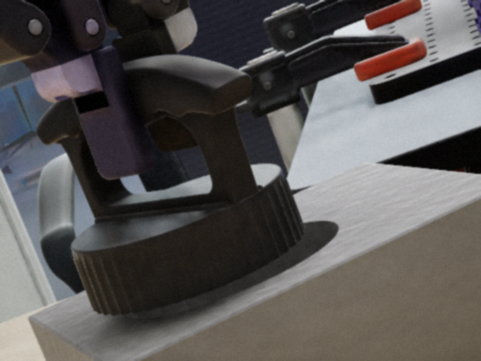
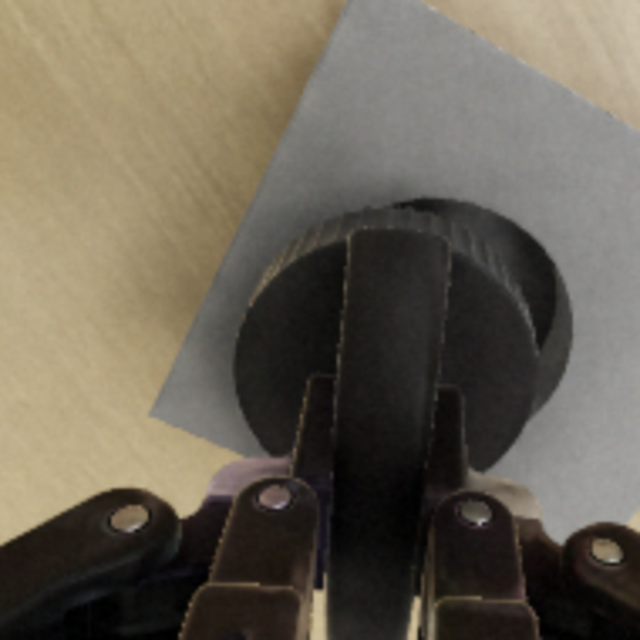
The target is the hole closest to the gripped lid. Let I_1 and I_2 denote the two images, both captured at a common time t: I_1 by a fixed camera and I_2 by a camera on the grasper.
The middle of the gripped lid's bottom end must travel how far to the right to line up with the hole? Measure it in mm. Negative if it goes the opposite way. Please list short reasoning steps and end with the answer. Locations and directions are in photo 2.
Leading end at (390, 339), hole at (434, 335)
Gap along the axis ≈ 5.0 mm
Pushed straight in, it lands at (391, 331)
Its miss has a component of 42.6 px to the left
Scale that way ≈ 3.96 px/mm
Offset = 42.6 / 3.96 = 10.8 mm
Final answer: +10.8
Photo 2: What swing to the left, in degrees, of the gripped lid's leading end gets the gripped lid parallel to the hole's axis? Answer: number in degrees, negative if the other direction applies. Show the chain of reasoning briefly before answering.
Leading end at (390, 339)
50 mm back along its center line: (381, 458)
If it were straight, that would be at (380, 451)
The difference has a component of 1.8 px to the right
At about 5.4 px/mm, that's 1.8 / 5.4 = 0.3 mm
Its tail end leans asin(0.3 / 50) = 0° that way
Final answer: 0
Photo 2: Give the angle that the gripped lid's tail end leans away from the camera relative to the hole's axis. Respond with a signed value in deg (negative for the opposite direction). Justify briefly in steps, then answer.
If it were straight, the gripped lid would be seen about 25° from end-on
It's seen about 26° from end-on
Its tail end leans 26 - 25 = 1° further from the camera, so its leading end points nearer to the camera
Final answer: +1
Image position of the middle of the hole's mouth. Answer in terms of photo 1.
(230, 268)
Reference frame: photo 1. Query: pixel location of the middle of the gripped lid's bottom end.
(199, 268)
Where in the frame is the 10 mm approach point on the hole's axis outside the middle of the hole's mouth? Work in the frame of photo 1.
(218, 238)
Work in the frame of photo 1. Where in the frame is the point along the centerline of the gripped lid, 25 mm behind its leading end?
(170, 192)
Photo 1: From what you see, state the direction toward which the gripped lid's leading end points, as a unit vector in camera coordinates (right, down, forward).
[0.34, 0.92, 0.18]
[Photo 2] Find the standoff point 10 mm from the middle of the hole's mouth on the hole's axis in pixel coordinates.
(434, 352)
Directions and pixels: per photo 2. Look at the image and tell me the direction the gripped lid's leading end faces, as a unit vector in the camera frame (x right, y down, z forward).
[-0.05, -0.39, 0.92]
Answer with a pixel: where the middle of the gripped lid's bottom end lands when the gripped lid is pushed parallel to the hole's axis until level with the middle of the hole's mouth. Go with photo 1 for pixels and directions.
(205, 283)
